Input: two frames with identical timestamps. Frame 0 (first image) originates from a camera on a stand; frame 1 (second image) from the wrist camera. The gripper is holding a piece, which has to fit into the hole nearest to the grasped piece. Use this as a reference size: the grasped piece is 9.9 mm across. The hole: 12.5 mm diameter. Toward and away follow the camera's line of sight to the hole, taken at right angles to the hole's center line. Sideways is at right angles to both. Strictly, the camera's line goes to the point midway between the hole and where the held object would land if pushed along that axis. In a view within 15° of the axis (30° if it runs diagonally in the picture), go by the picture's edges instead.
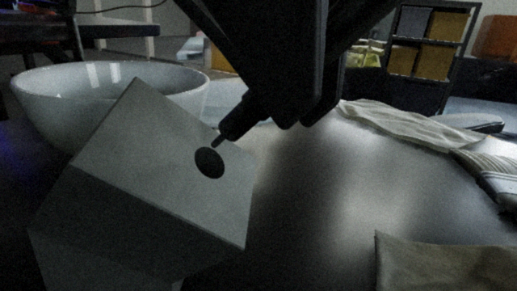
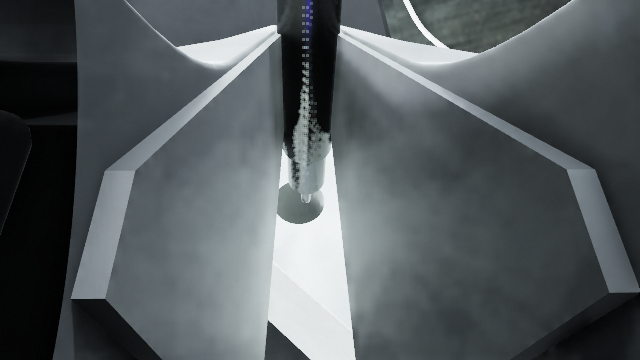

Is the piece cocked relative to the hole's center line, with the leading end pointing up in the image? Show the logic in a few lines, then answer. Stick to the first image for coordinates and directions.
Leading end at [212, 146]
50 mm back along its center line: [331, 35]
If it were straight, that would be at [335, 40]
The difference has a component of 6.8 px up in the image
At about 4.32 px/mm, that's 6.8 / 4.32 = 1.6 mm
Its rear end leans asin(1.6 / 50) = 2° that way, so its leading end points down in the image
Answer: no
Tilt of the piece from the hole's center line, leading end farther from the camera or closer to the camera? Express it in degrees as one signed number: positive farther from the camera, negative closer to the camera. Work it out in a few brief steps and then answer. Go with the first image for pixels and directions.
If it were straight, the piece would be seen about 49° from end-on
It's seen about 49° from end-on
Its rear end leans 49 - 49 = 0°
Answer: 0
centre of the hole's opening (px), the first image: [210, 162]
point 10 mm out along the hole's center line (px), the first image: [227, 148]
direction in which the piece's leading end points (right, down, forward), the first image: [-0.64, 0.52, 0.57]
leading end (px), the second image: [305, 200]
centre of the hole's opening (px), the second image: [298, 201]
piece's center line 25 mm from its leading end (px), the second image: [307, 134]
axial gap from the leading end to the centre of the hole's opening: 5.9 mm
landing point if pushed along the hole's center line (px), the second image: [306, 213]
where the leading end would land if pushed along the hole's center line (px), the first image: [202, 154]
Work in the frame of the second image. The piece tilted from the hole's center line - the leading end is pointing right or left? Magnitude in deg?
1° left
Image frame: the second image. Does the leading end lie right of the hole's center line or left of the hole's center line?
right
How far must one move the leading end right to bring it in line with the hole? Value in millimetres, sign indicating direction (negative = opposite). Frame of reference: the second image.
-1.7
